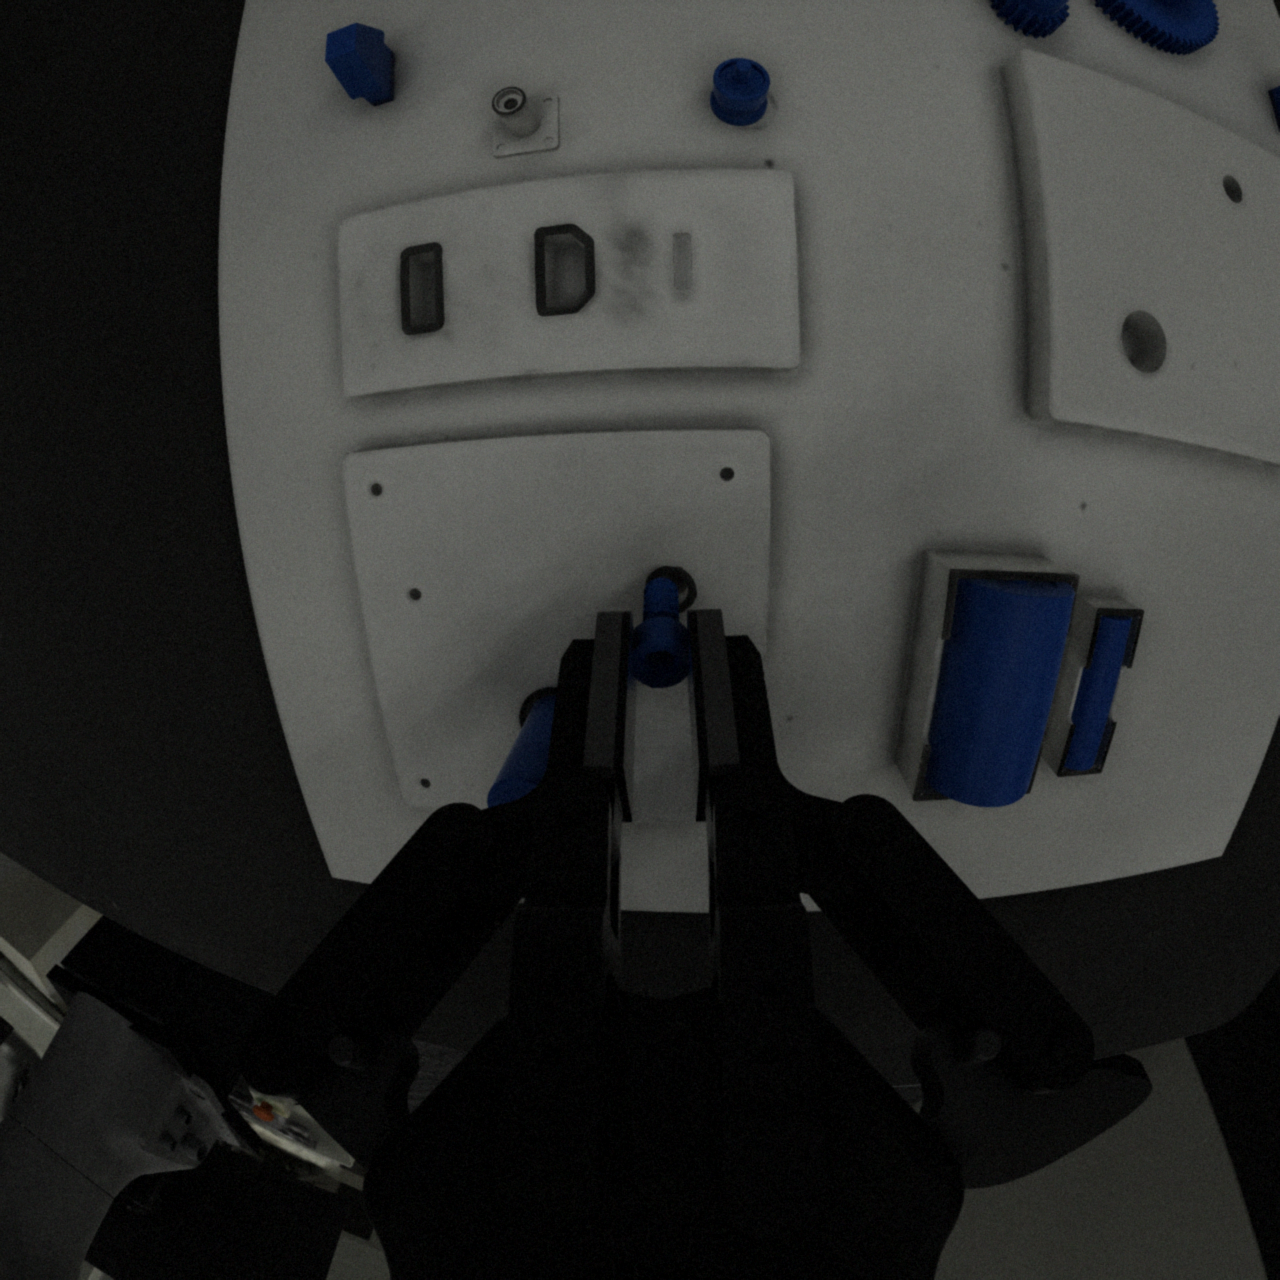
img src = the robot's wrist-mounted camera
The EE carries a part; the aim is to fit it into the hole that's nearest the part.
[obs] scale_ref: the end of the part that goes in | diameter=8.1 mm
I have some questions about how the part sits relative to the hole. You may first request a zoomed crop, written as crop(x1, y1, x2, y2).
crop(580, 560, 720, 700)
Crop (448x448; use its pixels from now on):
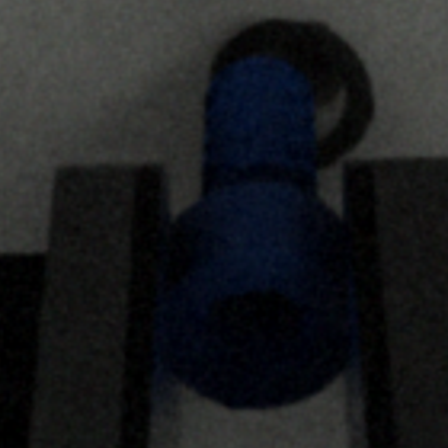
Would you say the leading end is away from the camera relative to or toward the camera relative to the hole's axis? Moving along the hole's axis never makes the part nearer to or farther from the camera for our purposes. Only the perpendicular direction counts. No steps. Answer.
Toward
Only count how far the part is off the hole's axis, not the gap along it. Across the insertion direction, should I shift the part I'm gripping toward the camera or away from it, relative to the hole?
I should shift it away from the camera.
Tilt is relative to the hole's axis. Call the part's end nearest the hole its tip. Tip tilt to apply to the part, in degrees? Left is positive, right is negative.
-6°
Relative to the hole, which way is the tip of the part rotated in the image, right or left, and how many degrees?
Left, 6 degrees
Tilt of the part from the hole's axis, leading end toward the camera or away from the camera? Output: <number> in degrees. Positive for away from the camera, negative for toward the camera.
-14
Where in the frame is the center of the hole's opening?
(289, 97)
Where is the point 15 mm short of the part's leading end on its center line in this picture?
(261, 212)
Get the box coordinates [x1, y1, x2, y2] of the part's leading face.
[204, 51, 314, 145]
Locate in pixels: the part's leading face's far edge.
(250, 145)
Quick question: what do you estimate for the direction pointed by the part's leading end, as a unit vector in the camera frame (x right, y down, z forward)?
[0.02, -0.58, 0.82]
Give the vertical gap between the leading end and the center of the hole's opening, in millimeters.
7.5
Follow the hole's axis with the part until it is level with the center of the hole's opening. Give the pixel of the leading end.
(264, 71)
